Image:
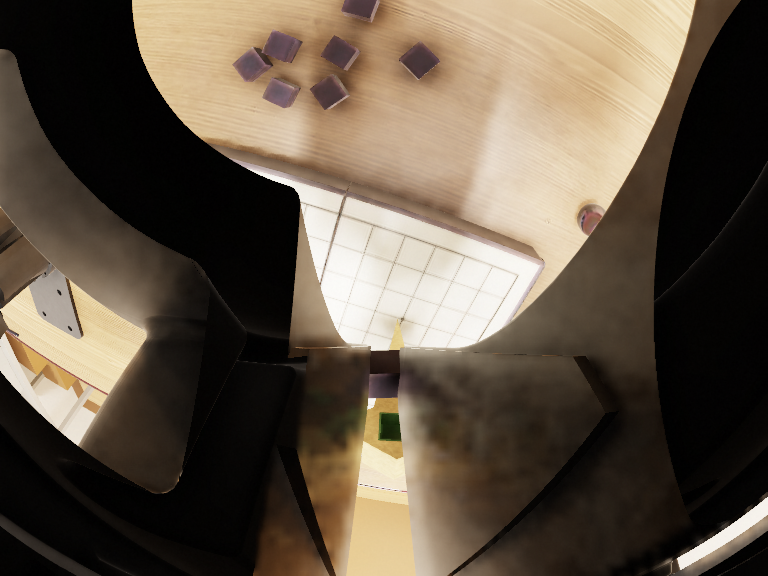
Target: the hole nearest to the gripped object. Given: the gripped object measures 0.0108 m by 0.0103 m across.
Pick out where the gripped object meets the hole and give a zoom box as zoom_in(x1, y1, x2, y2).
zoom_in(300, 320, 440, 460)
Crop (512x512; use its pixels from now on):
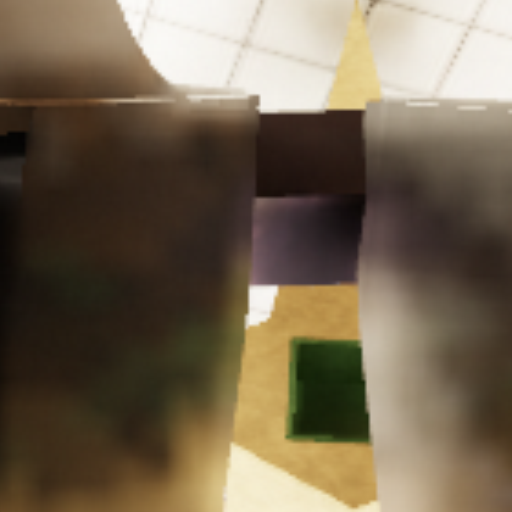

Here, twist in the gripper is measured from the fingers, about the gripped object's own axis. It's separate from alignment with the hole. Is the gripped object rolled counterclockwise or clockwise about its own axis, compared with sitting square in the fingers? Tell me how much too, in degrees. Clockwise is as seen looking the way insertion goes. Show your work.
Across its leading end, its midline runs from [239, 244] to [362, 240]
Square in the fingers, that would run from [239, 239] to [362, 245]
So it's rolled about 6° counterclockwise
=> Counterclockwise, 6°

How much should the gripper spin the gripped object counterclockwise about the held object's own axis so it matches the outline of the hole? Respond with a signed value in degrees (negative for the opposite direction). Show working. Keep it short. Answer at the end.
Across its leading end, its midline runs from [239, 244] to [362, 240]
Matched to the hole, that would run from [239, 238] to [362, 246]
So it's rolled about 7° counterclockwise
=> -7

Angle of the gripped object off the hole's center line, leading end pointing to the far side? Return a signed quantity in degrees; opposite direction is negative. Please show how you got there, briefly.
If it were straight, the gripped object would be seen about 41° from end-on
It's seen about 43° from end-on
Its tail end leans 43 - 41 = 2° to the far side, so its leading end points to the near side
=> -2

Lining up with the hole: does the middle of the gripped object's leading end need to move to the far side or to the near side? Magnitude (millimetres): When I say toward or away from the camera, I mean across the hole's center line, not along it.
Near side, 3.5 mm

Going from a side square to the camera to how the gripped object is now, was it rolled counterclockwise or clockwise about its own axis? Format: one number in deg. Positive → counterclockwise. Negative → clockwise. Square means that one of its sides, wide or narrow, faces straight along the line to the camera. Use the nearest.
9

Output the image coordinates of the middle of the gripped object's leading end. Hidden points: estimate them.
[301, 242]

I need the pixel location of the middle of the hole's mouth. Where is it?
[355, 390]

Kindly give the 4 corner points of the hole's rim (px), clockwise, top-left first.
[297, 342], [414, 347], [417, 440], [293, 434]

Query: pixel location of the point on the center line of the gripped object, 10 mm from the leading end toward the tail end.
[308, 161]

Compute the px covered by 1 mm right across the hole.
10.5

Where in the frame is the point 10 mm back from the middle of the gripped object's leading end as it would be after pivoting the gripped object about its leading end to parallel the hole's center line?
[307, 163]

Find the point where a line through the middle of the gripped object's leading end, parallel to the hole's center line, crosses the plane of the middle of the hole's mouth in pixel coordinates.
[292, 355]
